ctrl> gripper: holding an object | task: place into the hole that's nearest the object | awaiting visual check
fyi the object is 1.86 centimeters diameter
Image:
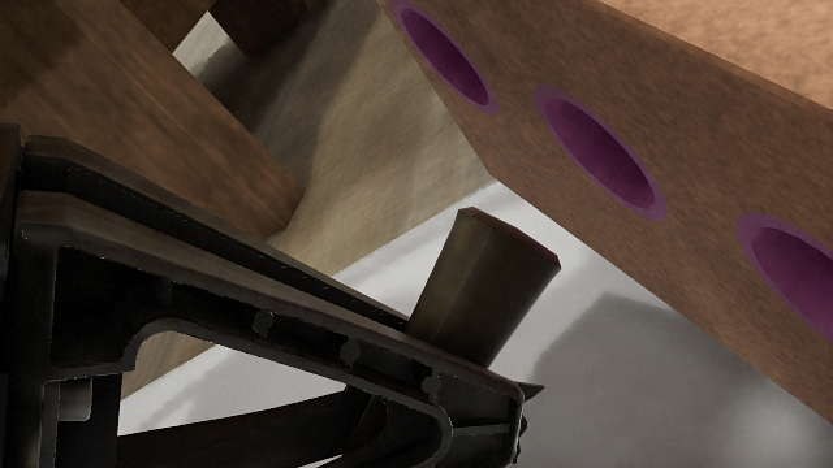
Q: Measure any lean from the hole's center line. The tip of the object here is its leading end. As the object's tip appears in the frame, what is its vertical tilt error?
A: Tip tilted up
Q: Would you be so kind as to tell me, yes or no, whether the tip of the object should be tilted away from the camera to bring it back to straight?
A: Yes
